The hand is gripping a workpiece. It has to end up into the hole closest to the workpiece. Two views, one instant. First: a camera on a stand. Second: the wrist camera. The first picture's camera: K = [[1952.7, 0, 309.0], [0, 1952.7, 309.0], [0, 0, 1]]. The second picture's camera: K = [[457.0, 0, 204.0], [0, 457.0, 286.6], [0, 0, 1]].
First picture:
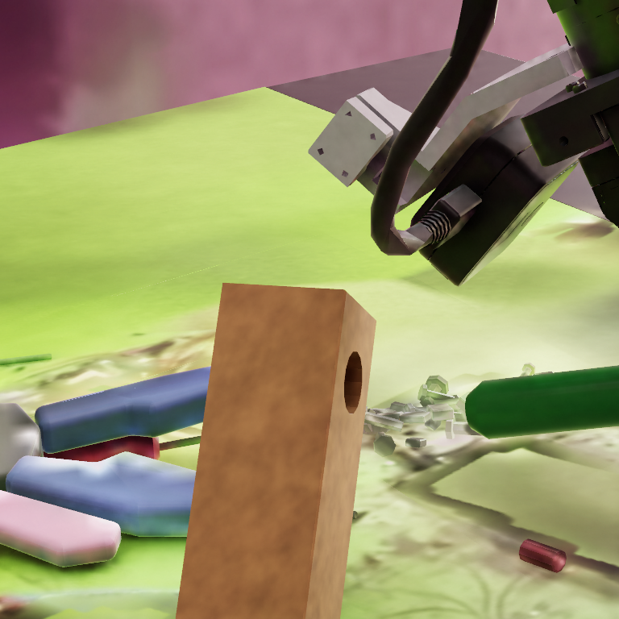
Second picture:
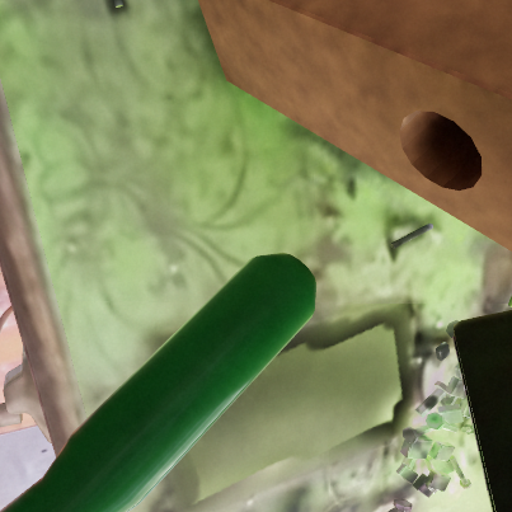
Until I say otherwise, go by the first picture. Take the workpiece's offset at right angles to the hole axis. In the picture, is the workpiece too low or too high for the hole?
It's too low in the picture.
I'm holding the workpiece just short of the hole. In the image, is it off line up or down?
down
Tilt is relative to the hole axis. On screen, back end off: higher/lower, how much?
Higher, 10.2°
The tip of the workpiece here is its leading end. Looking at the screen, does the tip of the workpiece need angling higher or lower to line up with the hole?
Higher
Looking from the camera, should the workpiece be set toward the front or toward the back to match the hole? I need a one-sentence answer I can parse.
It should be set toward the front.
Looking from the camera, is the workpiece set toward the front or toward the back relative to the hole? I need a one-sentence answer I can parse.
It is set toward the back.
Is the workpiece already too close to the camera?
No
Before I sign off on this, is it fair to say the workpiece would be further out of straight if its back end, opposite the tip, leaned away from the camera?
No
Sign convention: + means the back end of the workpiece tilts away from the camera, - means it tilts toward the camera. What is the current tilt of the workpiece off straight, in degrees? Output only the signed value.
-8.9
